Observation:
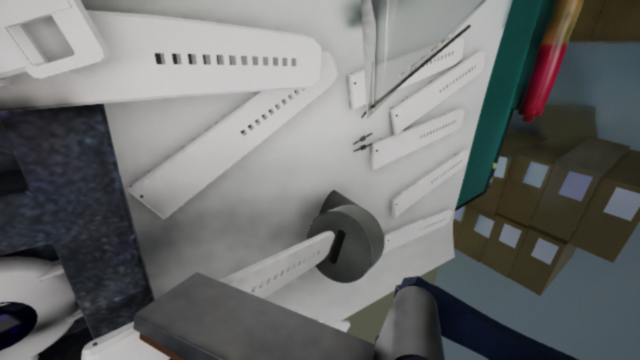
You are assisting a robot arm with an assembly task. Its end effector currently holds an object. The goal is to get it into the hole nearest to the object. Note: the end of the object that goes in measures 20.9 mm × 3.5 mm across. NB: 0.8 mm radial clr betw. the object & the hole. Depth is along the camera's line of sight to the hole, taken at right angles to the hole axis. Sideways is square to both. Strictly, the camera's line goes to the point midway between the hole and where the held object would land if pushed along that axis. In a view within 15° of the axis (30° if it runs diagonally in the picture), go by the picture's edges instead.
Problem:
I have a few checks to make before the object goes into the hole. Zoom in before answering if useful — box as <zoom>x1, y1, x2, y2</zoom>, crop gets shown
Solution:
<zoom>240, 150, 390, 300</zoom>
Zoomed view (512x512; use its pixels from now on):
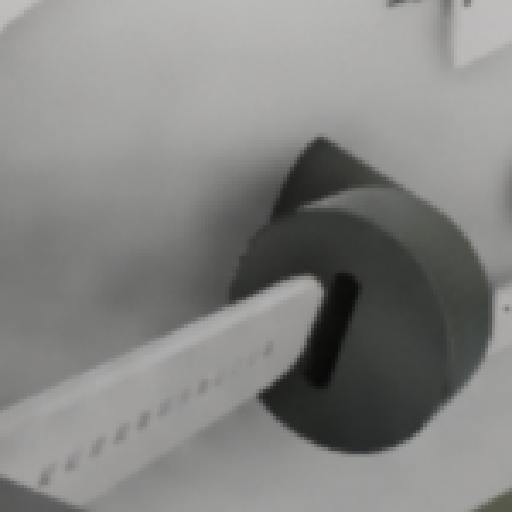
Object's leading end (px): (311, 315)
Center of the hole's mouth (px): (331, 331)
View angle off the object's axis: 34°
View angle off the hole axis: 33°
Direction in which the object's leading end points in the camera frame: [0.52, -0.09, 0.85]
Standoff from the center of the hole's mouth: 0.9 mm
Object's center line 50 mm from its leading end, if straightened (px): (130, 422)
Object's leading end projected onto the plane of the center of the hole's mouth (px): (313, 313)
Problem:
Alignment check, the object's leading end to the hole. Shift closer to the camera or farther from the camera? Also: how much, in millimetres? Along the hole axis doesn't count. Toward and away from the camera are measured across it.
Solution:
Closer, 1.4 mm
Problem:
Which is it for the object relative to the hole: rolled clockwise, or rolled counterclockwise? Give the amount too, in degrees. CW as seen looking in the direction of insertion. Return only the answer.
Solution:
Clockwise, 3°
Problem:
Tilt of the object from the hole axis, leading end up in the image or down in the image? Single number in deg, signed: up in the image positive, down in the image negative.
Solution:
-1
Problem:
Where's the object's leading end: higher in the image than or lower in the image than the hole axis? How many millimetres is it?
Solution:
Higher, 4.2 mm
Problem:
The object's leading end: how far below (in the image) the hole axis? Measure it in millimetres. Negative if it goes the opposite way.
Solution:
-4.2
